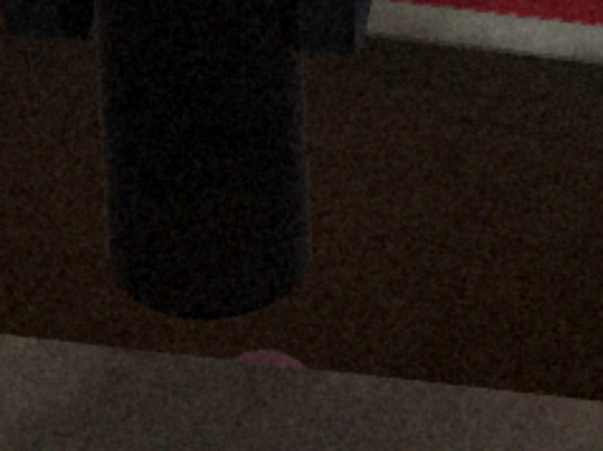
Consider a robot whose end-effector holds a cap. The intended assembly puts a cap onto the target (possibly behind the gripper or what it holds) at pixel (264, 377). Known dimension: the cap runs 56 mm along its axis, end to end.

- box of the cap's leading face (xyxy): [107, 186, 311, 320]
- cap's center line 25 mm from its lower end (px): [198, 39]
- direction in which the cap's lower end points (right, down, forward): [0.00, 0.71, 0.71]
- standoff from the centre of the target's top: 15.2 mm
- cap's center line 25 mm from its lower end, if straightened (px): [215, 39]
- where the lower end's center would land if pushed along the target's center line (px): [205, 376]
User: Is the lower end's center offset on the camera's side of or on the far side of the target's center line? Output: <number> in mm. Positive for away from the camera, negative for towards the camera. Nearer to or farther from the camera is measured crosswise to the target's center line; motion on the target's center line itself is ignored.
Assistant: -0.2
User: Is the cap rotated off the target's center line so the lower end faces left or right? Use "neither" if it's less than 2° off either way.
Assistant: right
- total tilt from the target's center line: 3°
